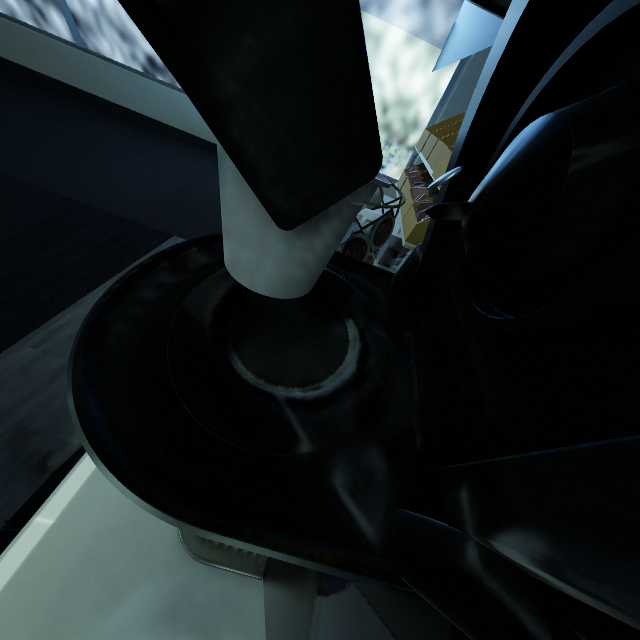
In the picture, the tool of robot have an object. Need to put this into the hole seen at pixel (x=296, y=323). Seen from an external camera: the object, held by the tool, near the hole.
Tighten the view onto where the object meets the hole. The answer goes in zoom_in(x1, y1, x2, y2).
zoom_in(160, 160, 470, 470)
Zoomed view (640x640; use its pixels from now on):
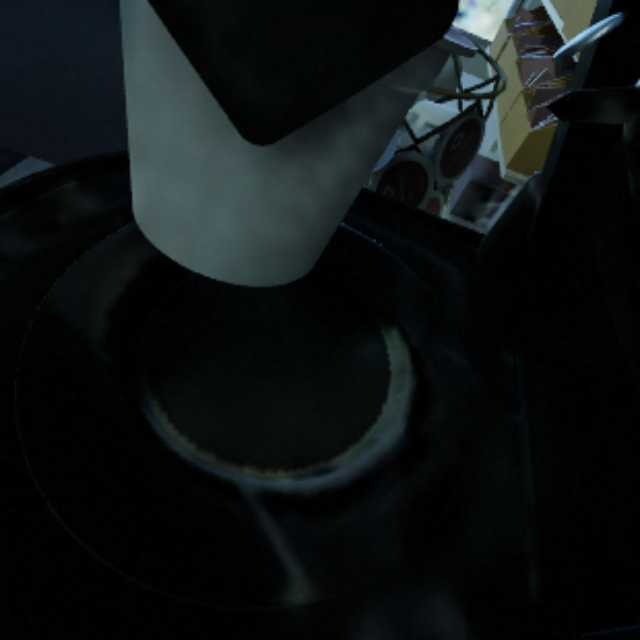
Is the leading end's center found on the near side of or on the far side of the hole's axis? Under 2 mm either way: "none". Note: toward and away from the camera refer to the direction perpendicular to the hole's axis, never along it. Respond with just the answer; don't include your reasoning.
Far side
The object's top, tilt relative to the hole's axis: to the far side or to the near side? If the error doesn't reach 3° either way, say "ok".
Far side
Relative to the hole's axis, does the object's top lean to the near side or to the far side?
Far side
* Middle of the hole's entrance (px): (281, 338)
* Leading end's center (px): (233, 225)
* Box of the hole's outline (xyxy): [124, 240, 409, 486]
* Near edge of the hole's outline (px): (266, 486)
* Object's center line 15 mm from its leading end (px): (251, 156)
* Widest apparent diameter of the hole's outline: 288 px
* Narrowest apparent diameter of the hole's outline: 242 px
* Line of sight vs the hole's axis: 35°
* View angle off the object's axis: 56°
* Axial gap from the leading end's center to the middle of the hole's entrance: 7 mm
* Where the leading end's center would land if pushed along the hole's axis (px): (231, 250)
